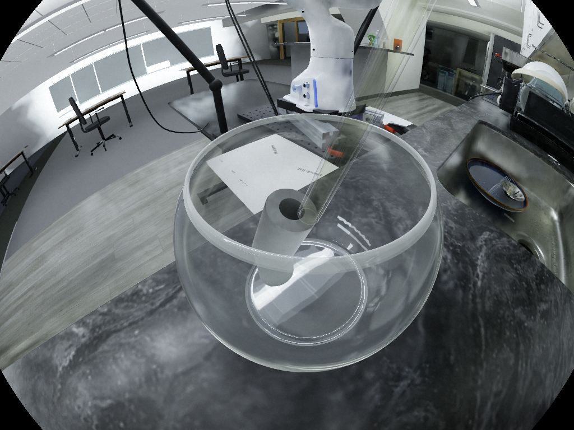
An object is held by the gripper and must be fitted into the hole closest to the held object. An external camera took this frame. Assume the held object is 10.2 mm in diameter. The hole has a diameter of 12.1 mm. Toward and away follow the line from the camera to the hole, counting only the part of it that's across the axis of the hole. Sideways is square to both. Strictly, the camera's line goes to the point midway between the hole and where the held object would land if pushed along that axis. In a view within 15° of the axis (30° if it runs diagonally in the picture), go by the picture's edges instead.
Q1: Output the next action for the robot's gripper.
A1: Shift the object 7.8 mm left. Then push it straight in.
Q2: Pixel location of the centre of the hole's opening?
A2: [292, 208]
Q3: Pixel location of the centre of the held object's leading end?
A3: [308, 215]
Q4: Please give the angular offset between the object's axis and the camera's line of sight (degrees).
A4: 43
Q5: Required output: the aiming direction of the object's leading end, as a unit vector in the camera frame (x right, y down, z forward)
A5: [-0.25, 0.60, 0.76]
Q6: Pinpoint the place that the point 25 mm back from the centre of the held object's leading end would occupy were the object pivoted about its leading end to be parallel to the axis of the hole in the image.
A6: [331, 176]
